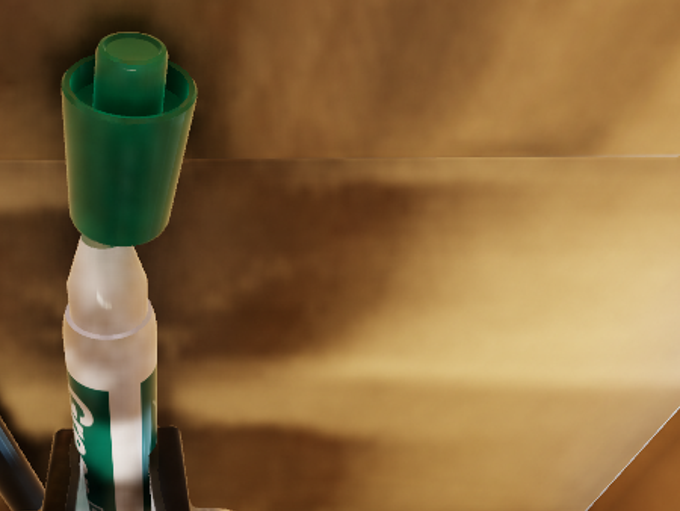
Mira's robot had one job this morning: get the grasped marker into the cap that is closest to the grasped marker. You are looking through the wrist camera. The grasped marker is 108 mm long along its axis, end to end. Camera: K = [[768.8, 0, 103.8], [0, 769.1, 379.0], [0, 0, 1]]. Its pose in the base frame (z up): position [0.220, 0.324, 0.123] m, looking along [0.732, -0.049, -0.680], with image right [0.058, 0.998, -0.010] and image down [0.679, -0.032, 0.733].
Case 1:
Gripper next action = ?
Swing the grasped marker's rear end 6° left and 5° to the far side, pivoting on its leading end. Move the grasped marker 0.23 cm right and 0.14 cm to the near side. Then slide it straight in.
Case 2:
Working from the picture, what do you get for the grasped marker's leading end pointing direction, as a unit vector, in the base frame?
[-1.00, 0.01, -0.04]
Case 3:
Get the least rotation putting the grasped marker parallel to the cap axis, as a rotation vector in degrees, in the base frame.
[0, 5, -6]
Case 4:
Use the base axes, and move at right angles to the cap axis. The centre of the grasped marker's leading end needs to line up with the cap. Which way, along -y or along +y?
+y
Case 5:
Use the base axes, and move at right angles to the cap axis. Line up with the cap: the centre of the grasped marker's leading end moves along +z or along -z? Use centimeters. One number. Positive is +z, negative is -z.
0.15
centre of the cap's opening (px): (119, 215)
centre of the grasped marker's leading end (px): (104, 235)
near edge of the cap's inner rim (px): (117, 244)
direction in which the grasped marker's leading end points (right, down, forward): [-0.05, -0.71, -0.70]
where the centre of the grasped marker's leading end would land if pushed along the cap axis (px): (105, 209)
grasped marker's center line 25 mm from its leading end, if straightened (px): (98, 336)
